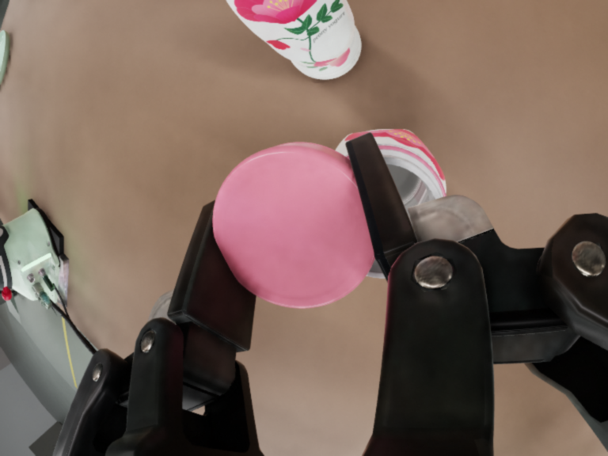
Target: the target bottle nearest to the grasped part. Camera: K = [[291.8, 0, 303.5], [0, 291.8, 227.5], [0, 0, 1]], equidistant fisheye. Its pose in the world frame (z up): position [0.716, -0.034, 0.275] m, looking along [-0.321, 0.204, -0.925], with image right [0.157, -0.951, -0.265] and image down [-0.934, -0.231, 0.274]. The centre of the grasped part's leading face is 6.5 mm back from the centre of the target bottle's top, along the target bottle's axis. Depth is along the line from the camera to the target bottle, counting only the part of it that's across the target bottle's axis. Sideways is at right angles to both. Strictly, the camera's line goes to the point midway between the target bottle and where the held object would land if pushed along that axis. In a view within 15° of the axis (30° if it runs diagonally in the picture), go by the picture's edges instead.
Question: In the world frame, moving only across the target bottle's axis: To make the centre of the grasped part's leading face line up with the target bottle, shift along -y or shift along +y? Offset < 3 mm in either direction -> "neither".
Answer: -y
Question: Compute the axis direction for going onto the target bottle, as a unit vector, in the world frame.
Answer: [0.00, 0.00, -1.00]
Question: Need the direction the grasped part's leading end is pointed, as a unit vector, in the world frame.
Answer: [0.03, 0.07, -1.00]
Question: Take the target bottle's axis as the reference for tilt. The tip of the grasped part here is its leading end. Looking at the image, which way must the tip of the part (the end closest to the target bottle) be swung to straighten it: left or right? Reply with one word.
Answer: right
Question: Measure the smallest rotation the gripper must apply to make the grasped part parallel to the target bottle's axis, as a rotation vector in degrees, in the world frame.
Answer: [-4, 2, 0]
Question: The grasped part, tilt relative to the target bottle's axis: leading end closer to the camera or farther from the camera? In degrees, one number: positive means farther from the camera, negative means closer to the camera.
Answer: -1
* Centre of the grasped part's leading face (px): (300, 220)
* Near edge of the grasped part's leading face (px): (335, 150)
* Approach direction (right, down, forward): [0.26, -0.27, 0.92]
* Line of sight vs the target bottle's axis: 15°
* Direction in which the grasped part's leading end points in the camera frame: [0.20, -0.32, 0.93]
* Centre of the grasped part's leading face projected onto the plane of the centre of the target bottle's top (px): (307, 214)
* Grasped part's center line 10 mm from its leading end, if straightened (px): (288, 231)
